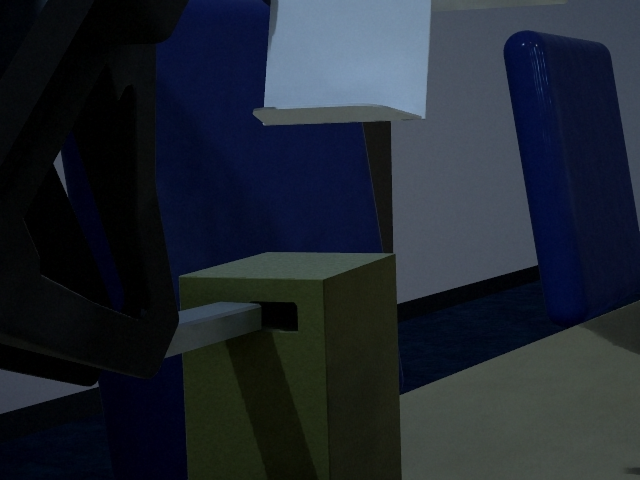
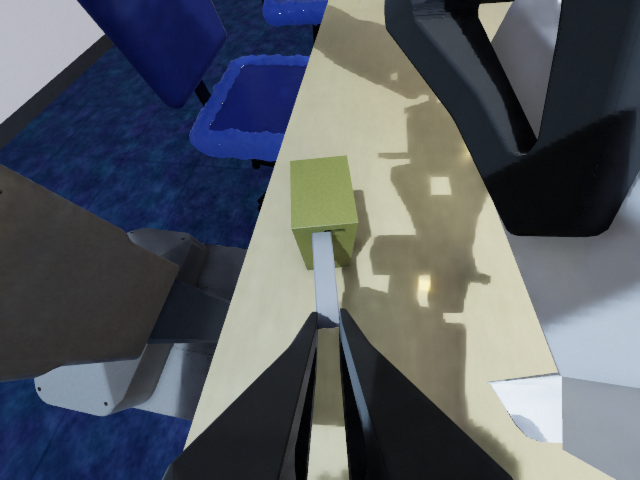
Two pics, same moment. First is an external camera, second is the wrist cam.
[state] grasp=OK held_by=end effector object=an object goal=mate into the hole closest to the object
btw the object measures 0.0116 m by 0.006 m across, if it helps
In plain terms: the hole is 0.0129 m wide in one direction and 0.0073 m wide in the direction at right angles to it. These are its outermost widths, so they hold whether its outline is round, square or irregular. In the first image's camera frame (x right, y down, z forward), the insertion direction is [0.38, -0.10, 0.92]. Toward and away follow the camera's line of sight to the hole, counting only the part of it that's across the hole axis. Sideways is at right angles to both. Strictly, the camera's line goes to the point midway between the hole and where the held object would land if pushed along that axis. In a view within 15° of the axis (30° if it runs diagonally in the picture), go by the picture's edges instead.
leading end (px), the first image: (239, 315)
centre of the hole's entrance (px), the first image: (272, 317)
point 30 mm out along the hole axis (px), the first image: (214, 340)
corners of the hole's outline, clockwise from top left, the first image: (247, 301), (297, 302), (298, 333), (248, 331)
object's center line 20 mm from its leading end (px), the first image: (199, 325)
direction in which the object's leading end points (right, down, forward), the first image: [0.38, -0.06, 0.92]
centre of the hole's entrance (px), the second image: (335, 232)
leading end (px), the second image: (321, 234)
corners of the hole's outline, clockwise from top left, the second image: (324, 230), (345, 228), (345, 234), (324, 236)
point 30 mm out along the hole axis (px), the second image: (340, 280)
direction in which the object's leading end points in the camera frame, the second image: [-0.07, -0.88, 0.47]
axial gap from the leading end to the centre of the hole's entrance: 1.0 mm
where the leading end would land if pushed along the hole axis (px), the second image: (321, 233)
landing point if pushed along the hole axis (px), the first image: (241, 314)
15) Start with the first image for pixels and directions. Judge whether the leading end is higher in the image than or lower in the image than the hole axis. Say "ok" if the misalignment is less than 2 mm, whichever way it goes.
higher
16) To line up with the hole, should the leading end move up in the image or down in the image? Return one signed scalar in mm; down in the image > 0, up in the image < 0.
3.2
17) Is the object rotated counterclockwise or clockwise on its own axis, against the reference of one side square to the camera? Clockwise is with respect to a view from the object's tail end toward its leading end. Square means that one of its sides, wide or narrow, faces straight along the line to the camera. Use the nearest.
clockwise
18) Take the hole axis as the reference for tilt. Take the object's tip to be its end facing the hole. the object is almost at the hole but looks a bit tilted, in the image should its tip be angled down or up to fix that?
its tip should be angled up.
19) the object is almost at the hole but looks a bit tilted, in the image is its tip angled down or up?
its tip is angled down.
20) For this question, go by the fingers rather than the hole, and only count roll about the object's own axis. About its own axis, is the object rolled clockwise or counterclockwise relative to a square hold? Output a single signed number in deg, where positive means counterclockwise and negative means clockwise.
1
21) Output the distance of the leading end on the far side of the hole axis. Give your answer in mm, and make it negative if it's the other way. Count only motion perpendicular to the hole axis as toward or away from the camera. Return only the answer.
7.6
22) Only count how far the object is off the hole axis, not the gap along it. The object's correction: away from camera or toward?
Toward the camera.
